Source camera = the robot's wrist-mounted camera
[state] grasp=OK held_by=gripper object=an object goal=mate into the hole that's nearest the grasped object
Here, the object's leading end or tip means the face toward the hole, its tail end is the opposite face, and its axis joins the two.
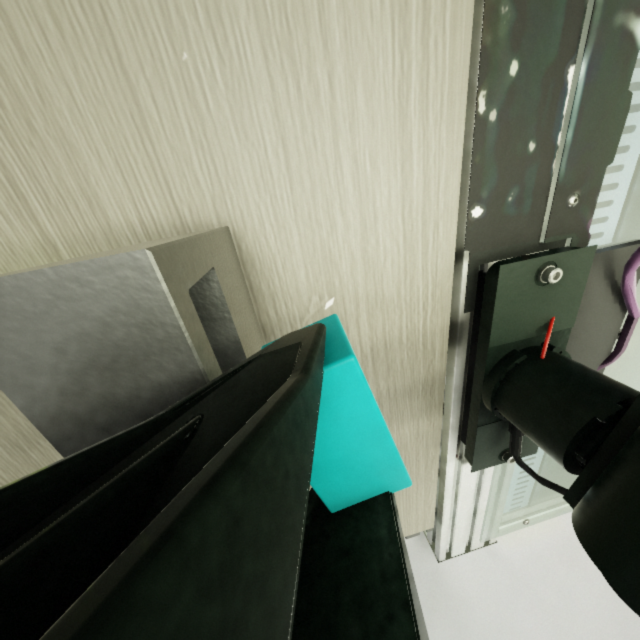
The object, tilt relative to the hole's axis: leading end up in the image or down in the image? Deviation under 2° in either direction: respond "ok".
down

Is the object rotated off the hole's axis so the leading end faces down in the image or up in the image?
down

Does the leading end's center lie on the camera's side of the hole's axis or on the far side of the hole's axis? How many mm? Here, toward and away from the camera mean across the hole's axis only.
5.0 mm to the camera's side

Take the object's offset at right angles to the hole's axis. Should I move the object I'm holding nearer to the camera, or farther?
I should move it farther.

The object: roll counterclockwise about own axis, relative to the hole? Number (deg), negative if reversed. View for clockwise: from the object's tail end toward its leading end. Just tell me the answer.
-1.6

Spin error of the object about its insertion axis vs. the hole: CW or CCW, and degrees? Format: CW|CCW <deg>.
CW 1.6

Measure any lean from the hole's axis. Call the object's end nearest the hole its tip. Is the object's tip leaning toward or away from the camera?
It's leaning away from the camera.

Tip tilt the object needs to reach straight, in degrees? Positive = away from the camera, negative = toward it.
-12.1°
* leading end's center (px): (295,429)
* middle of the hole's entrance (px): (232,353)
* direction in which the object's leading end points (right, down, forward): [-0.91, 0.41, 0.08]
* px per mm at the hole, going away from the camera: 0.9
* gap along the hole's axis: 16.1 mm
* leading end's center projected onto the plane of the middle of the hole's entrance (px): (243,444)
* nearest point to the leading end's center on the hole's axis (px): (278,341)
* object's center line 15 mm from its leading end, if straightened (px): (342,416)
